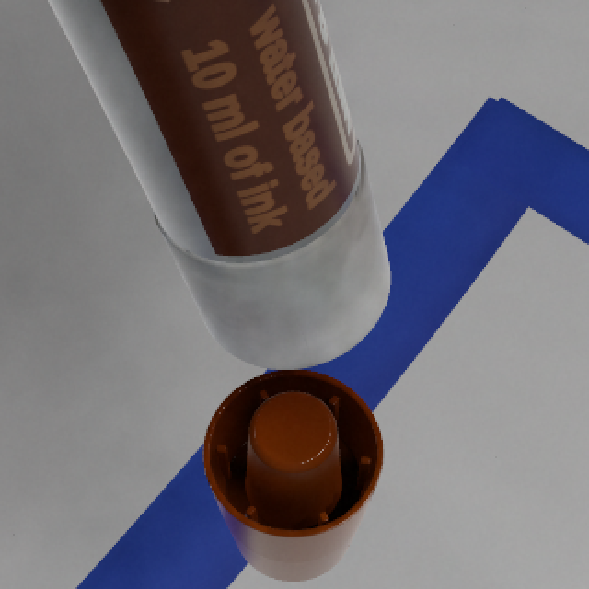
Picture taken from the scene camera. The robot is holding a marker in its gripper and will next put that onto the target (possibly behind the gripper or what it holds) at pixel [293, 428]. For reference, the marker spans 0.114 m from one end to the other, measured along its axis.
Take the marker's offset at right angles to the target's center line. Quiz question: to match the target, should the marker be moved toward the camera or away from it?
Toward it

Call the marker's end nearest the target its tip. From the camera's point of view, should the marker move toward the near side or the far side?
Toward the near side.

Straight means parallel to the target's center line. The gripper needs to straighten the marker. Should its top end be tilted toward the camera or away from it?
toward

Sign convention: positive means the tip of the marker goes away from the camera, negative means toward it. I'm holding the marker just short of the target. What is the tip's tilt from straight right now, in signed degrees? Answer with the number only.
-4

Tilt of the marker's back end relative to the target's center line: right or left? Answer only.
left

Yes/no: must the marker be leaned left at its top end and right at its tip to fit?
no
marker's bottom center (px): (295, 287)
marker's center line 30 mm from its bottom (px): (210, 56)
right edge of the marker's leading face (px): (391, 275)
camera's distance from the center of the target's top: 11.7 cm
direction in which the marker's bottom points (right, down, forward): [0.38, 0.47, 0.80]
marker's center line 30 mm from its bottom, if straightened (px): (287, 70)
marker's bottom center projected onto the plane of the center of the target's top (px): (296, 354)
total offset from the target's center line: 8.2 mm
